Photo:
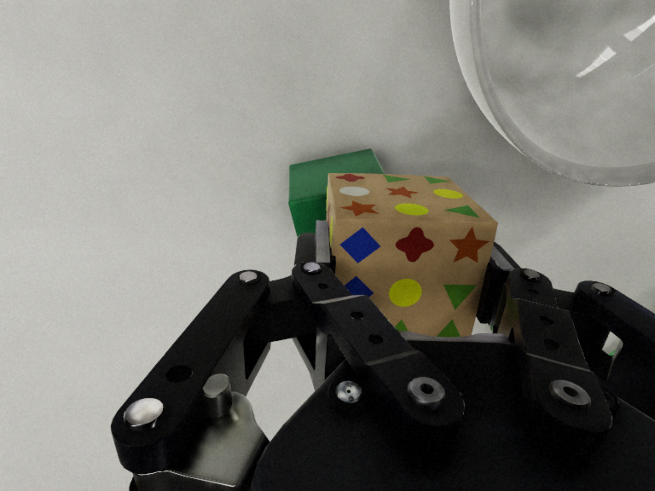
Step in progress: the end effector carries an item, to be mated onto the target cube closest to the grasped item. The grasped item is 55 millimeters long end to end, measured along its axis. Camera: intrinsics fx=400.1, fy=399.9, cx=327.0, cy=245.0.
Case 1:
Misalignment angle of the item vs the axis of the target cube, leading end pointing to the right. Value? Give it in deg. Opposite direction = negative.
1.0
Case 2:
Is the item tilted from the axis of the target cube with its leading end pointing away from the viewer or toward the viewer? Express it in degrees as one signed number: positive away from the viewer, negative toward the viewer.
6.4
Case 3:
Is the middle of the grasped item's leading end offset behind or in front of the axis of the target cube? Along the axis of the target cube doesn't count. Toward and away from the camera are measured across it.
In front
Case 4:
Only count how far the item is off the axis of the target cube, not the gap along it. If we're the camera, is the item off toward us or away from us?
toward us
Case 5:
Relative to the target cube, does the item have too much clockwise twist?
Yes.
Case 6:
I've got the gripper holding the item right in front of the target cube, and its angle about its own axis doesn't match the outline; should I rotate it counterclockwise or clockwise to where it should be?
Rotate it 13.4° counterclockwise.
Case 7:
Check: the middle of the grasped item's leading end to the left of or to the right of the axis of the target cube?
Right
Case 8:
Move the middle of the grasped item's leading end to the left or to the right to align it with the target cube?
Left
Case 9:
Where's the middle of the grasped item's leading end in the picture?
(382, 228)
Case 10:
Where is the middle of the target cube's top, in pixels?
(346, 235)
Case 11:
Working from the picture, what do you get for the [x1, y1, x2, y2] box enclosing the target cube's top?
[287, 181, 399, 283]
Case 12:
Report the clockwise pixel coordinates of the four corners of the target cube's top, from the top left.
(287, 202), (390, 181), (399, 265), (308, 283)
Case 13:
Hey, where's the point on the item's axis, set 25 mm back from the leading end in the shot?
(391, 252)
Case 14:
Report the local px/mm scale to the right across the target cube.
2.0
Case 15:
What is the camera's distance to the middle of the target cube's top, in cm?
20.0 cm
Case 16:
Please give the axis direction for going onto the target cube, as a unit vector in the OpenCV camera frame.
[-0.07, -0.53, 0.85]
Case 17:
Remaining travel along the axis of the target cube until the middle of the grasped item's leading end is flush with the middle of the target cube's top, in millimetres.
10 mm
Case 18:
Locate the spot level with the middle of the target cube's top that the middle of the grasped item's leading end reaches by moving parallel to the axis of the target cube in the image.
(378, 218)
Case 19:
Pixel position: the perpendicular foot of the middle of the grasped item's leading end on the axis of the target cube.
(349, 246)
